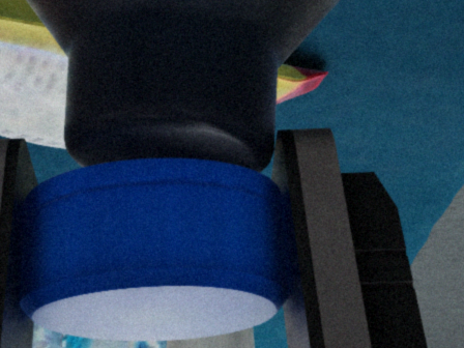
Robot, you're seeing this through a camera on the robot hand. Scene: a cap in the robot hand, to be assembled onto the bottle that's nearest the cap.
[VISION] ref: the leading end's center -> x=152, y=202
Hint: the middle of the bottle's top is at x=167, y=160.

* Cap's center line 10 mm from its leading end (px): x=155, y=277
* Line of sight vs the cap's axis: 71 deg
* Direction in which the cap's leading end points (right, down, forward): [-0.02, -0.84, 0.55]
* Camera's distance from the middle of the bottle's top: 12.5 cm
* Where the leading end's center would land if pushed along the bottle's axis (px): x=153, y=175
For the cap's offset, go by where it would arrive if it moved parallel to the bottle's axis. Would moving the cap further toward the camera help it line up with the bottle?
Yes
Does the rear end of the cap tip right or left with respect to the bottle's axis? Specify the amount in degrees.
5 deg right
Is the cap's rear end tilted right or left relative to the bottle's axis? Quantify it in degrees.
5 deg right
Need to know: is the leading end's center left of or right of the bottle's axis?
Left
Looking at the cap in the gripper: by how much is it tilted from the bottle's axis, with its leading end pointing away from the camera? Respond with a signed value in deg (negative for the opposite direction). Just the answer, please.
1
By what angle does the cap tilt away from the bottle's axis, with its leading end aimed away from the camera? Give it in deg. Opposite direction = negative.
1
